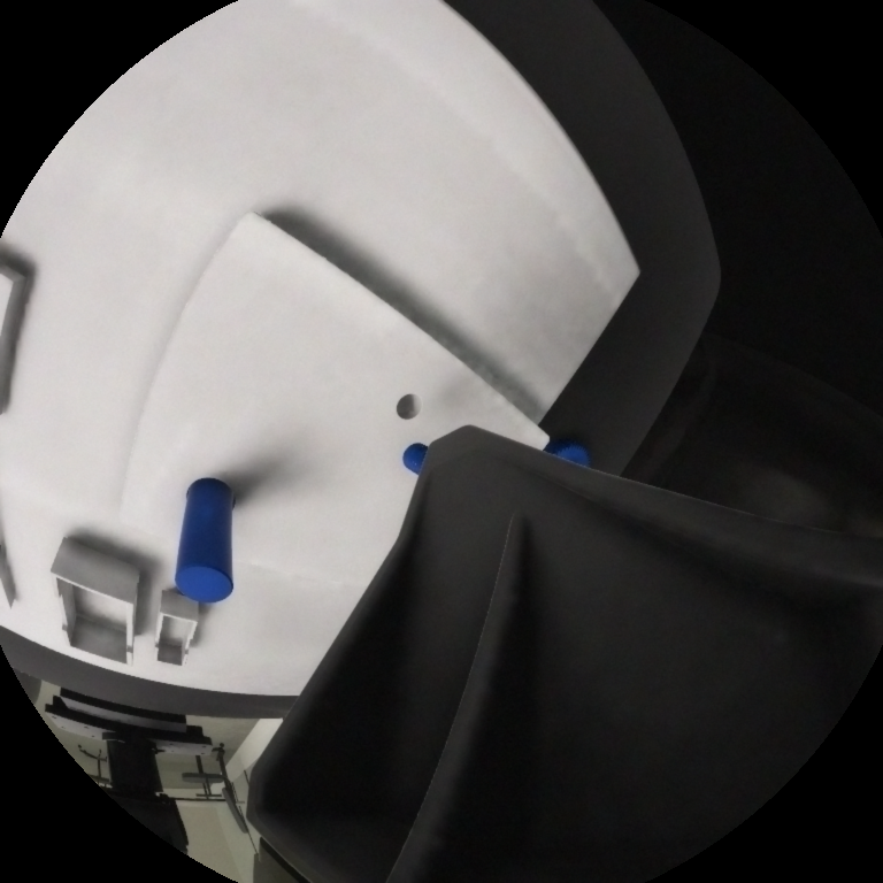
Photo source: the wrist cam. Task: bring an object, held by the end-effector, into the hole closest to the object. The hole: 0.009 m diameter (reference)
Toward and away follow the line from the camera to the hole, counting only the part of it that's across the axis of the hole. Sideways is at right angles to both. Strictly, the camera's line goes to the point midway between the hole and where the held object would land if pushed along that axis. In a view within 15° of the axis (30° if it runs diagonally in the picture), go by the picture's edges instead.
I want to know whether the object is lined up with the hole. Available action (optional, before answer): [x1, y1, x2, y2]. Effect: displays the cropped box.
[320, 360, 450, 490]
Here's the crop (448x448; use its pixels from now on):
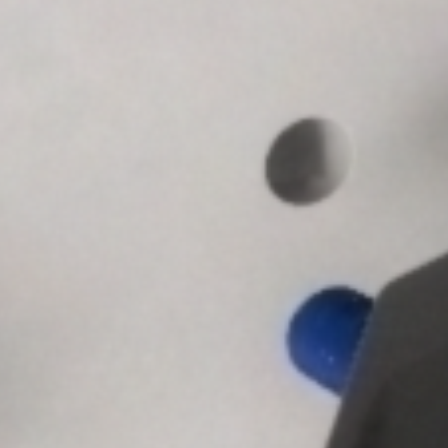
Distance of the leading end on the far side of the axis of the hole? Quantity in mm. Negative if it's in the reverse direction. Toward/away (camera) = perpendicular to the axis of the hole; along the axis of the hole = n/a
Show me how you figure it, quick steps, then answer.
Leading end at (328, 331), hole at (310, 162)
Gap along the axis ≈ 20.5 mm
Pushed straight in, it lands at (243, 223)
Its miss has a component of 2.2 px away from the camera
Scale that way ≈ 8.72 px/mm
Offset = 2.2 / 8.72 = 0.3 mm
So: +0.3
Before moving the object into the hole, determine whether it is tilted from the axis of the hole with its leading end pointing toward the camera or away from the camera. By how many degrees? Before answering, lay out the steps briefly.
If it were straight, the object would be seen about 40° from end-on
It's seen about 34° from end-on
Its back end leans 40 - 34 = 6° toward the camera, so its leading end points away from the camera
So: Away, 6°
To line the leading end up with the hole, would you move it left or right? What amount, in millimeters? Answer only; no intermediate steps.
Right, 8.7 mm
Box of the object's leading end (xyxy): [284, 284, 370, 378]
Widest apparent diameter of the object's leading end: 100 px
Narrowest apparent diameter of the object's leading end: 82 px
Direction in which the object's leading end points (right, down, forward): [-0.55, -0.24, 0.80]
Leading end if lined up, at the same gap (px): (406, 259)
